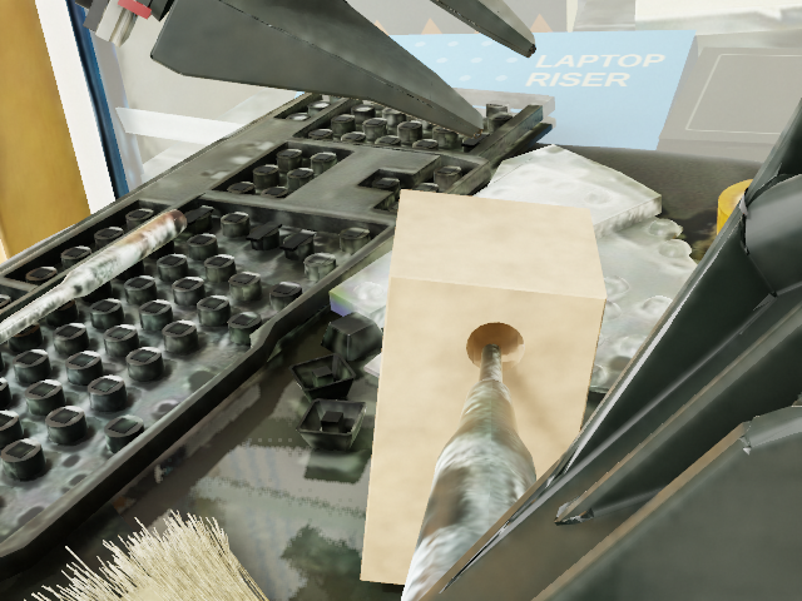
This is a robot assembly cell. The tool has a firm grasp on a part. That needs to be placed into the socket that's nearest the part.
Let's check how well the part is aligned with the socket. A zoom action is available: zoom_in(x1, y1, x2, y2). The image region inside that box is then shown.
zoom_in(350, 280, 560, 490)
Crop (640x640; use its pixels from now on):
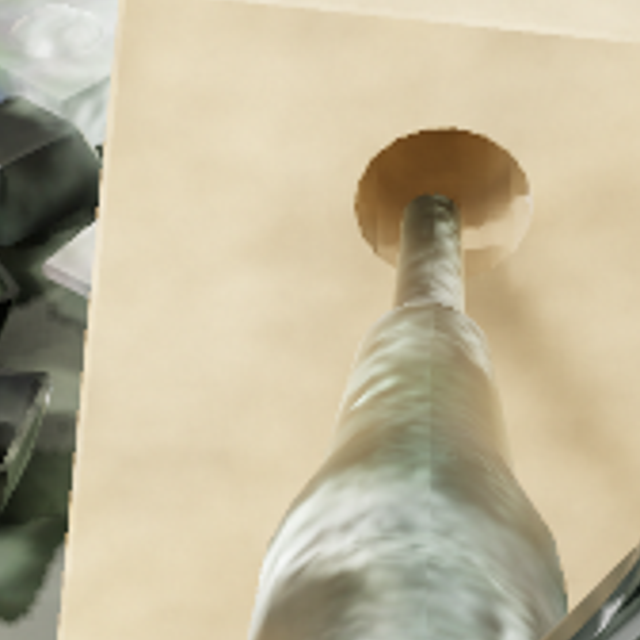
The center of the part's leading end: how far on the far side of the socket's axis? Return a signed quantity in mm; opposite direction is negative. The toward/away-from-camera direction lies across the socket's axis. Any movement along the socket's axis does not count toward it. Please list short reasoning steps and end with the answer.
Leading end at [432, 221], socket at [443, 205]
Gap along the axis ≈ 0.9 mm
Pushed straight in, it lands at [432, 214]
Its miss has a component of 9.6 px further from the camera
Scale that way ≈ 11.92 px/mm
Offset = 9.6 / 11.92 = 0.8 mm
Answer: +0.8
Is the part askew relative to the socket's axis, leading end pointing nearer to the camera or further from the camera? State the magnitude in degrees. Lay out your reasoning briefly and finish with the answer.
If it were straight, the part would be seen about 31° from end-on
It's seen about 24° from end-on
Its tail end leans 31 - 24 = 7° nearer to the camera, so its leading end points further from the camera
Answer: further, 7°
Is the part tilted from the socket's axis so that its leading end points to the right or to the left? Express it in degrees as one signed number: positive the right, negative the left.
+2
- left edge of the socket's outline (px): [353, 206]
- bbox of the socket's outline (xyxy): [355, 127, 531, 281]
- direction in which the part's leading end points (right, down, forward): [0.09, -0.37, 0.92]
